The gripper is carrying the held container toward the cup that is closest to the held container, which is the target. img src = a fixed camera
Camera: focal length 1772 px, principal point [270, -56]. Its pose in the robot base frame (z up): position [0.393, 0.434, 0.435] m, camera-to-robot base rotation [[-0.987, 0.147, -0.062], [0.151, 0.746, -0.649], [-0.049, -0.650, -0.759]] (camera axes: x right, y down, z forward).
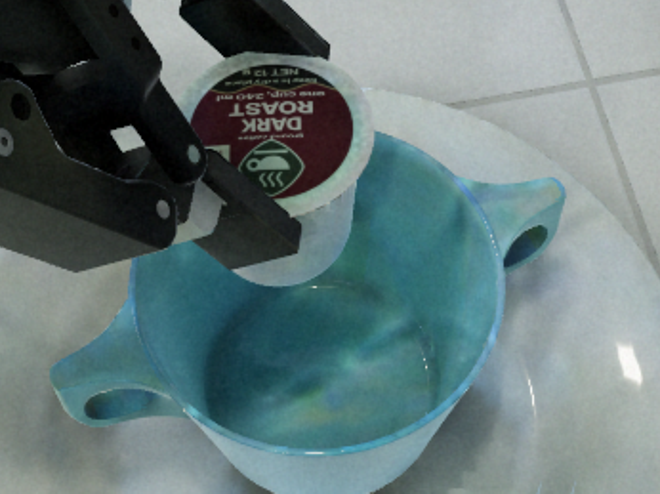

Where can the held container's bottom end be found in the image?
[280, 230]
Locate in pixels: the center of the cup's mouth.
[315, 277]
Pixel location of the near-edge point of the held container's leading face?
[284, 289]
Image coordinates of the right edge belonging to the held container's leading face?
[347, 225]
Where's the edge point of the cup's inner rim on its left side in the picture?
[134, 290]
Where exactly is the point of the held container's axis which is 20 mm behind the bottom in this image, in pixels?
[276, 188]
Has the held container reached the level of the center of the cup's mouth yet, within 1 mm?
yes
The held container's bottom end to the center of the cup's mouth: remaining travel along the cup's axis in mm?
1 mm
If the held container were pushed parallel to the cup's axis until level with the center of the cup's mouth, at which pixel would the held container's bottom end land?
[280, 232]
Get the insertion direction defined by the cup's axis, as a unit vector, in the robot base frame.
[0.00, 0.00, -1.00]
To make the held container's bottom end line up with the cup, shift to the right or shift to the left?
right
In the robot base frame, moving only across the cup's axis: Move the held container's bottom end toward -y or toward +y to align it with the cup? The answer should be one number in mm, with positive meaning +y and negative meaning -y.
15
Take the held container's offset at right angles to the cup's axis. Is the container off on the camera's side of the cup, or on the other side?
the other side
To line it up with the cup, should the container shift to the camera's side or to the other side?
the camera's side
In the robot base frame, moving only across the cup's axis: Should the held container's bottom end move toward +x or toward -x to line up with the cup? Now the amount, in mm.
7 mm -x
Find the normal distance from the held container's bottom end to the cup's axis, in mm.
17
